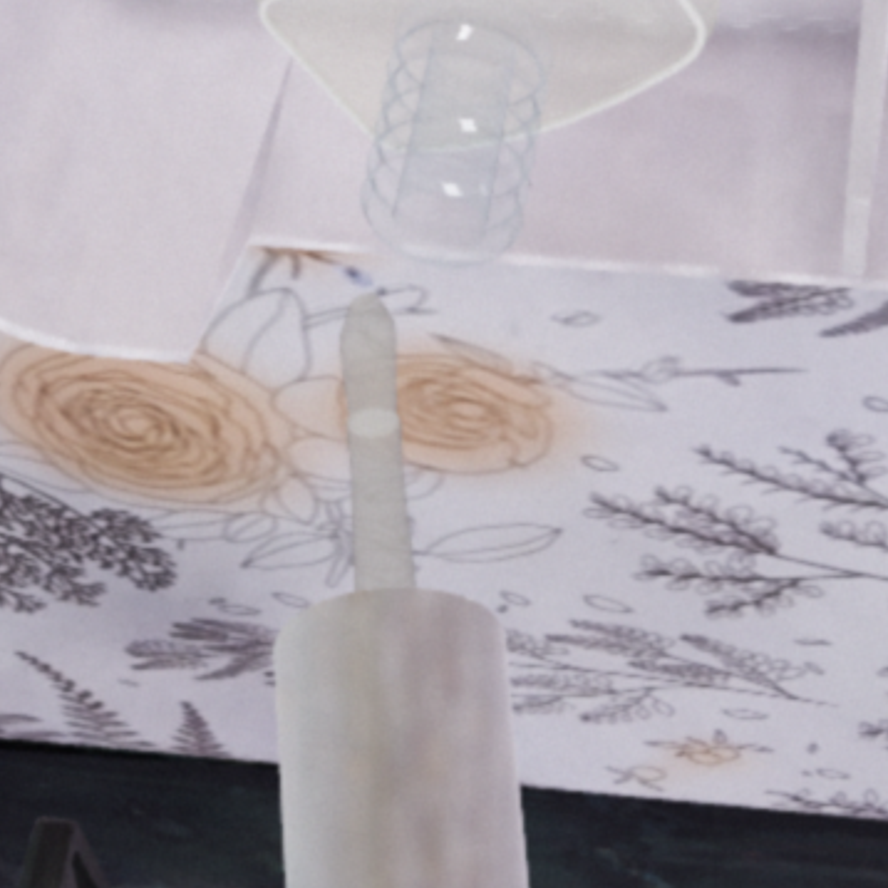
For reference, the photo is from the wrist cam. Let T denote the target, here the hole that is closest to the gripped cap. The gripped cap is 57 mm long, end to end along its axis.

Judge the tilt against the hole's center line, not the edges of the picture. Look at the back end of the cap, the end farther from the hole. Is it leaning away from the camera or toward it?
Toward it
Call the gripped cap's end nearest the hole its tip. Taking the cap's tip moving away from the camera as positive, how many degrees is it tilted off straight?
3°
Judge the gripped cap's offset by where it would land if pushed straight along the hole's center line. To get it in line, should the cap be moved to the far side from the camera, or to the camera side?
To the camera side, 4.9 mm.
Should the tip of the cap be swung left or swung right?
It should be swung right.
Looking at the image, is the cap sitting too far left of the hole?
Yes
